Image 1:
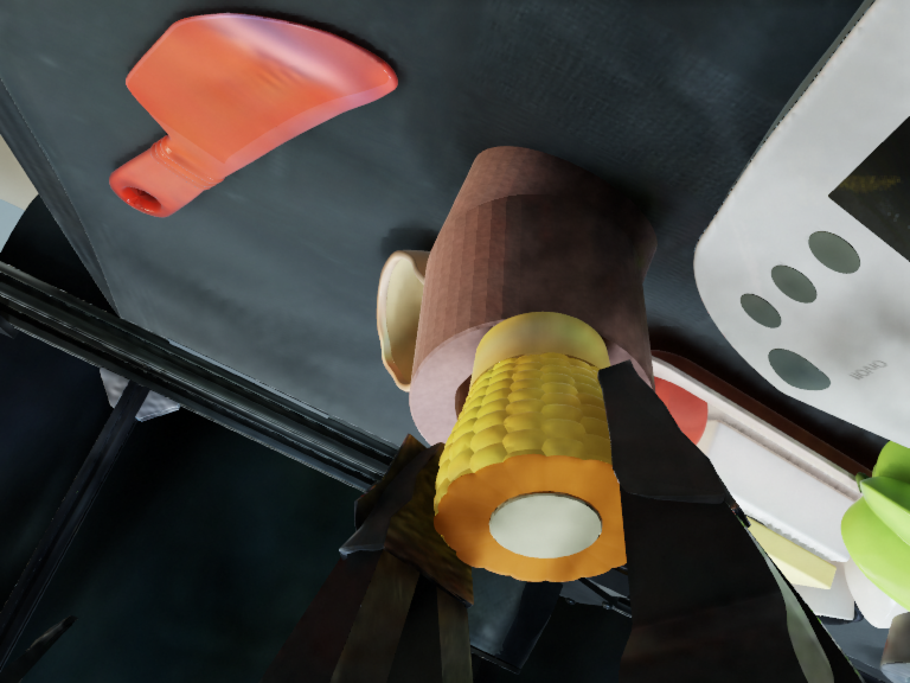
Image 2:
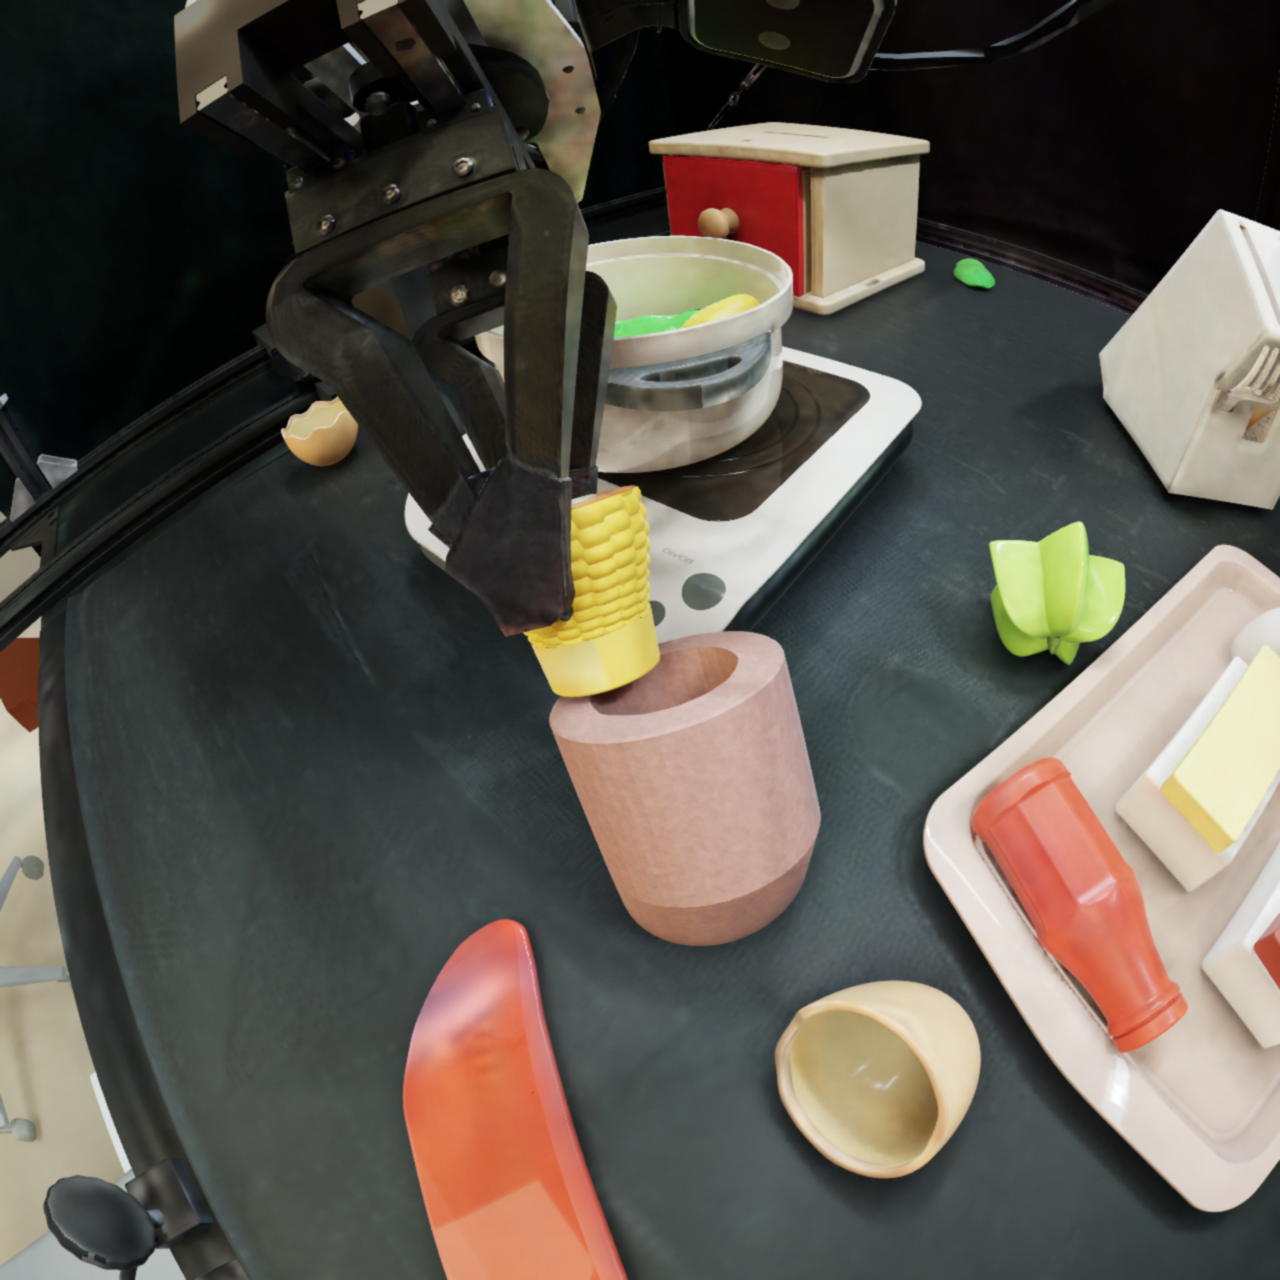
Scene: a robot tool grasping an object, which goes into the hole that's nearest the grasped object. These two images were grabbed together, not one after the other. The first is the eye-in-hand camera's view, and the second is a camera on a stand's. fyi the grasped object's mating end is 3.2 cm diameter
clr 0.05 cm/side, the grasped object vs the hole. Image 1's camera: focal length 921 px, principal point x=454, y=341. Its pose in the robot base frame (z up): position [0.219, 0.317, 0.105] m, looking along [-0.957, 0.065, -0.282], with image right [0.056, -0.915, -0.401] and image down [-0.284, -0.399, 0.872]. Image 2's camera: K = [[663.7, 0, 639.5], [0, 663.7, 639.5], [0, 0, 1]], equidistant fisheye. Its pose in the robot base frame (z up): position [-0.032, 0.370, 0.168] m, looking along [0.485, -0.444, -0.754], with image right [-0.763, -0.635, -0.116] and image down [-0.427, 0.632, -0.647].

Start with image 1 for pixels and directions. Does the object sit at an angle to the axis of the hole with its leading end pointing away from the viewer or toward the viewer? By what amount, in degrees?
0°

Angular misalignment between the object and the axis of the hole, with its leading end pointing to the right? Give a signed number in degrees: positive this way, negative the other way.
-1

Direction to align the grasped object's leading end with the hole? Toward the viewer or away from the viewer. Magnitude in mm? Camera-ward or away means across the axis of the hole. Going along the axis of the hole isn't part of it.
away, 16.8 mm

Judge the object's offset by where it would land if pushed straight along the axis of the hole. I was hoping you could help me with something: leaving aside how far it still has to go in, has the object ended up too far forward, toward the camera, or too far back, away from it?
forward

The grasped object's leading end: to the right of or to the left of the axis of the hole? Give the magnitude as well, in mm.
right, 2.0 mm

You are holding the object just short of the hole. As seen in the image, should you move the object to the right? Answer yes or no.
No
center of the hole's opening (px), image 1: x=531, y=409
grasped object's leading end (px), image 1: x=541, y=357
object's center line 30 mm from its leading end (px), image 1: x=544, y=481
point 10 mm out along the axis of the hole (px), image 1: x=531, y=446
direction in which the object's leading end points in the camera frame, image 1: [0.05, -0.70, 0.71]
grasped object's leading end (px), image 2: x=606, y=673
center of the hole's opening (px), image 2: x=663, y=678
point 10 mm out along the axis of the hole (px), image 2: x=650, y=635
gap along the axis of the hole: 1.2 mm
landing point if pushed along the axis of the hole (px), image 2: x=608, y=678
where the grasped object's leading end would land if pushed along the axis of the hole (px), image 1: x=541, y=353
